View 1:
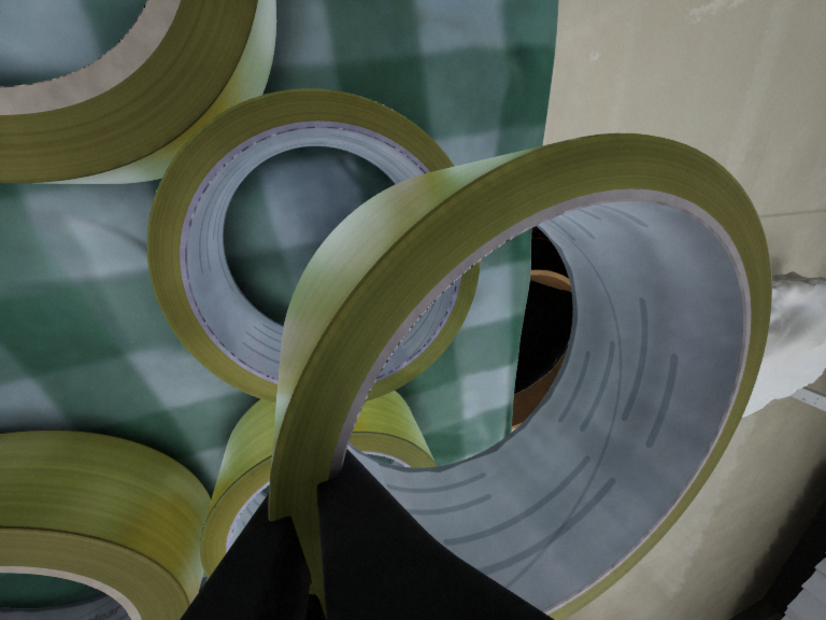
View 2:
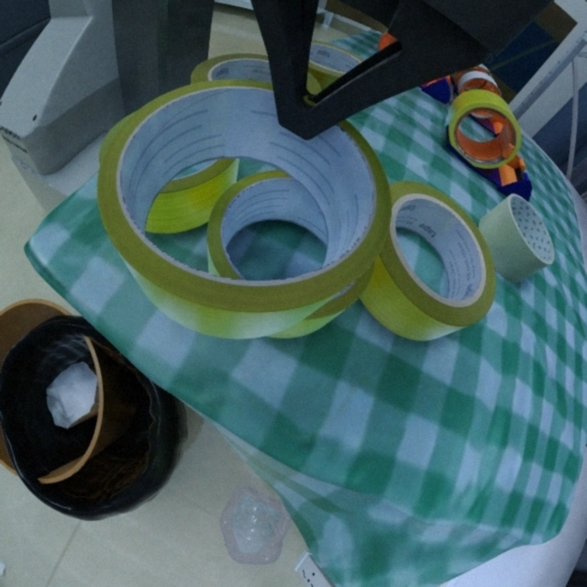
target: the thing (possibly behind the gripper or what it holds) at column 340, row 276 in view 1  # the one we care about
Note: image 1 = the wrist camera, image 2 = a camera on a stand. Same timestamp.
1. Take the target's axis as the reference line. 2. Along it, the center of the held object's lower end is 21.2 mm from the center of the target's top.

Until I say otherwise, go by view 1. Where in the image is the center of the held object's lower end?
[461, 350]
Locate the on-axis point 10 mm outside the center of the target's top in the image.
[344, 285]
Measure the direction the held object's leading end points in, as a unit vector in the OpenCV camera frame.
[-0.34, -0.30, 0.89]
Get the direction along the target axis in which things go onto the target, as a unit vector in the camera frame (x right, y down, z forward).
[-0.31, -0.35, 0.88]
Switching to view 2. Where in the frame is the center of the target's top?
[297, 233]
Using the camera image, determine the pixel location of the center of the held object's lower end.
[238, 226]
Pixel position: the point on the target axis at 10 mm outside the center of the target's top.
[302, 222]
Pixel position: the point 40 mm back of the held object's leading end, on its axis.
[253, 158]
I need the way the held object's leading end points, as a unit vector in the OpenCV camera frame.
[-0.27, 0.30, 0.92]
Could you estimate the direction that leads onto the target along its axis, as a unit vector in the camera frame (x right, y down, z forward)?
[-0.24, 0.35, 0.90]
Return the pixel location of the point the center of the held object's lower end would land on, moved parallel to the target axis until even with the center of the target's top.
[235, 251]
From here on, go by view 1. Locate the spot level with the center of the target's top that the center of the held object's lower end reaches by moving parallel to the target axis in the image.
[432, 320]
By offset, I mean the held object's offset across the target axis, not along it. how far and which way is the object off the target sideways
28.5 mm right
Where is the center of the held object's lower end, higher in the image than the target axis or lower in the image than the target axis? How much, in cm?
Lower, 1.76 cm
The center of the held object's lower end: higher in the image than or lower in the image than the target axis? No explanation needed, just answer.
Lower
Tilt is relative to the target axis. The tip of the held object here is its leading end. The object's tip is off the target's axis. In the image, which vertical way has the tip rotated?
Down
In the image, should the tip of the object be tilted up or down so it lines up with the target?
up
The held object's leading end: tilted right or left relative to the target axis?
Left
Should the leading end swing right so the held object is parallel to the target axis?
Yes
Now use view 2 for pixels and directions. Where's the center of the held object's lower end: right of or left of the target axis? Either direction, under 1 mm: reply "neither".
Left
